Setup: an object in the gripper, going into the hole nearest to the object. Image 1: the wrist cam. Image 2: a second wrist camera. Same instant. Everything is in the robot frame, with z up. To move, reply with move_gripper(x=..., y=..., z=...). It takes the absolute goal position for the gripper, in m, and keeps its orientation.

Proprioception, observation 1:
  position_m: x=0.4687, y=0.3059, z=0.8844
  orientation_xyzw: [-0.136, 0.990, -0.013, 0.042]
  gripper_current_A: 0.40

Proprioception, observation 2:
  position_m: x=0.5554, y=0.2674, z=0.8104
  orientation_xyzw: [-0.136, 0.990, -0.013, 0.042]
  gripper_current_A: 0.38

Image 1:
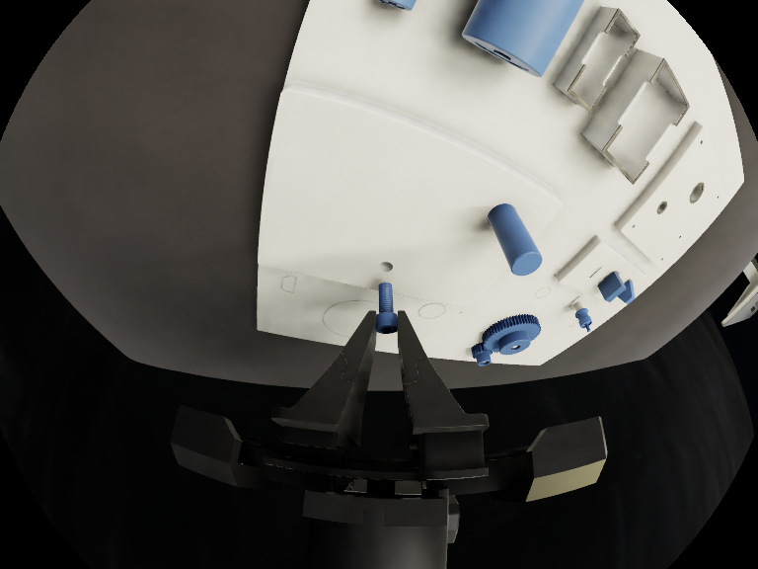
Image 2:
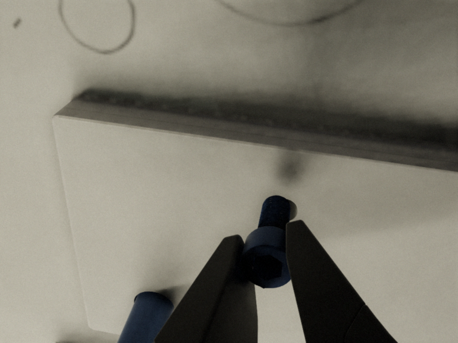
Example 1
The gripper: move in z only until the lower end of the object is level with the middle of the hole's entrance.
move_gripper(x=0.5554, y=0.2674, z=0.8025)
